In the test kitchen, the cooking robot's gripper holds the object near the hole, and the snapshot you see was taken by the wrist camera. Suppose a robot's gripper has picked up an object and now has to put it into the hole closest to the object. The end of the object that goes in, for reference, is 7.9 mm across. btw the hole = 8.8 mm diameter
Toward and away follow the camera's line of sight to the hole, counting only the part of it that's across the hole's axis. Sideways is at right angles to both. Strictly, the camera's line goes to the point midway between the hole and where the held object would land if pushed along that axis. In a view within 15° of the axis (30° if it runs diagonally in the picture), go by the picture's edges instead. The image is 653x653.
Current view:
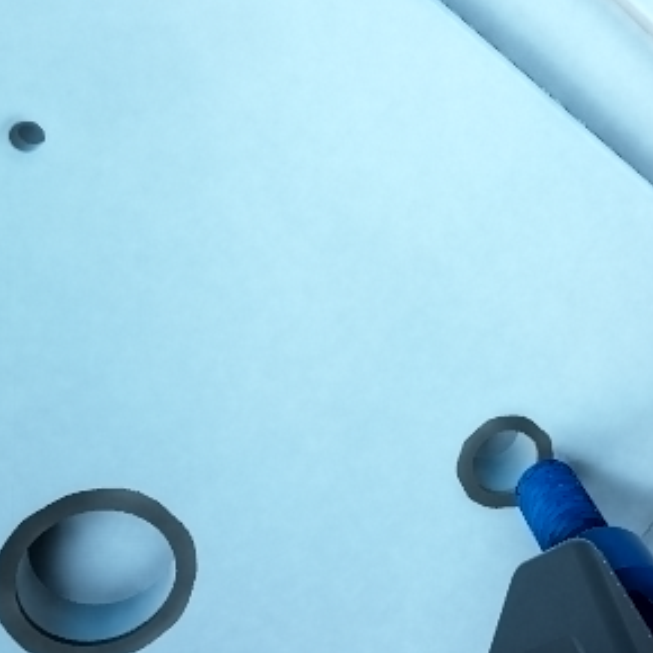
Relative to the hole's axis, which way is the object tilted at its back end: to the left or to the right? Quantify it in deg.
right, 1°

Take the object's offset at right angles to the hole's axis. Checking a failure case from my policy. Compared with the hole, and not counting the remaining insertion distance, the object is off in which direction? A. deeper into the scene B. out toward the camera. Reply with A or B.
A

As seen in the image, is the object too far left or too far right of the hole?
Too far right

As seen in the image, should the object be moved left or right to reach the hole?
Left

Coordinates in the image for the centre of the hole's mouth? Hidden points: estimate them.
(505, 462)

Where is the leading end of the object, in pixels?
(544, 486)

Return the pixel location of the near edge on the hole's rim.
(491, 435)

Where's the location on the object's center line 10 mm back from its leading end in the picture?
(569, 528)

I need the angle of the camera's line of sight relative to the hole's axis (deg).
31°

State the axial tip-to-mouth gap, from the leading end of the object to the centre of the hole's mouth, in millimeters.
4.8 mm

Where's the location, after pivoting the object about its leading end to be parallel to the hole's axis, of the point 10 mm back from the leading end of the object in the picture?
(568, 530)

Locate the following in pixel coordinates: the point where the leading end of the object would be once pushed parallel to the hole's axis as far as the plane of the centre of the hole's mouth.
(534, 468)
